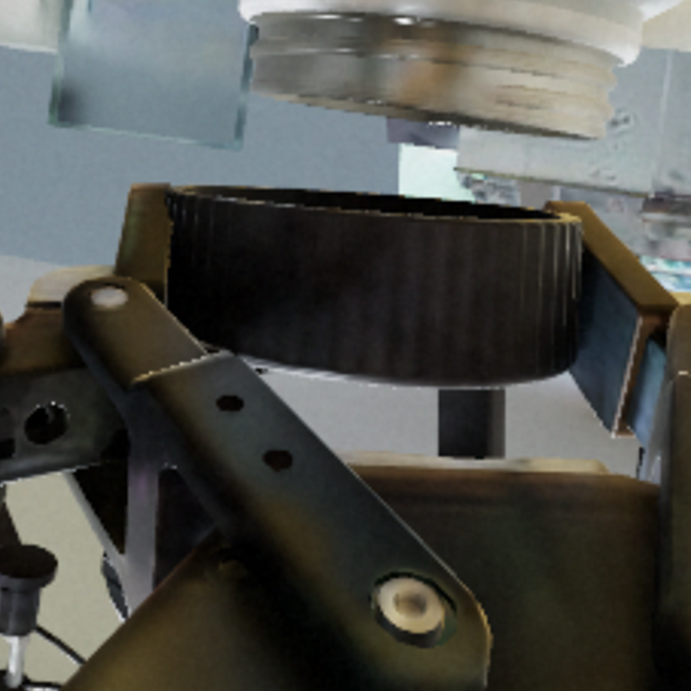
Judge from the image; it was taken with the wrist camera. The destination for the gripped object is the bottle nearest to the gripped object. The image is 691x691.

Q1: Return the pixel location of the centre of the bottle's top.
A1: [419, 116]
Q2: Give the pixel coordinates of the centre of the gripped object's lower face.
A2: [366, 200]
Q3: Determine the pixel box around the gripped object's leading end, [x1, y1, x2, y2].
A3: [165, 183, 583, 221]
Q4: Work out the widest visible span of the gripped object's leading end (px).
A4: 419 px
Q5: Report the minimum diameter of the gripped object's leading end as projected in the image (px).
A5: 22 px
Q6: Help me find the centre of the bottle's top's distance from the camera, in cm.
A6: 16.0 cm
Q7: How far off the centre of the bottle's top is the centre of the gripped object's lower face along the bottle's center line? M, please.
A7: 0.0151 m
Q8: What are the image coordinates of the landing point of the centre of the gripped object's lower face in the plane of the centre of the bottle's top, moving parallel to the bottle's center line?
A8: [378, 111]
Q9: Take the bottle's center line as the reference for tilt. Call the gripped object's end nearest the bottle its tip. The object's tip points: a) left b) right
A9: a
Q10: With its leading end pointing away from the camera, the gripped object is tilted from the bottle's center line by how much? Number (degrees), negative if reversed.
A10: 1
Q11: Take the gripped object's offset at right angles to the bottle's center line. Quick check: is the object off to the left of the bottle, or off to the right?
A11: It's off to the left.
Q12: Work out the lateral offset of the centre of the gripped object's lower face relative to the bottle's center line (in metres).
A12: 0.0068 m
